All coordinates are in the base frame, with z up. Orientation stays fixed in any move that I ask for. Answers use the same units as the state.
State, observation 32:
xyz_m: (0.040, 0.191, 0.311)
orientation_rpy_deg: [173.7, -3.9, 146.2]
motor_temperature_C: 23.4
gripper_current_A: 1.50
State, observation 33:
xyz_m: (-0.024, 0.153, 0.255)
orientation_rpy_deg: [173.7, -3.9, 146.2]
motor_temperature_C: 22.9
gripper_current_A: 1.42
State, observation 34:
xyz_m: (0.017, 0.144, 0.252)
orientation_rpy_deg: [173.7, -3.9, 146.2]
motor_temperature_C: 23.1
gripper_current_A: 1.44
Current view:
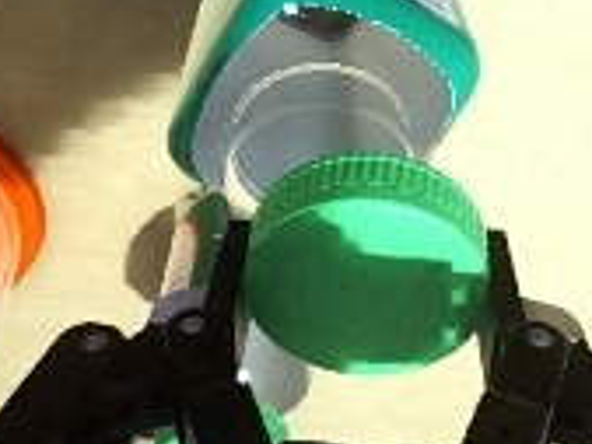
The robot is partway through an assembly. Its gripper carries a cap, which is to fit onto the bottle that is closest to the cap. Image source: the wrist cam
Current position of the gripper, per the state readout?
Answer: (0.017, 0.144, 0.252)

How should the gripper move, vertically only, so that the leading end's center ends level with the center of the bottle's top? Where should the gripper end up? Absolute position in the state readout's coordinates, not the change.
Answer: (0.017, 0.144, 0.216)

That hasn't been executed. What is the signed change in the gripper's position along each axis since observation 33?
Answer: (0.041, -0.009, -0.003)
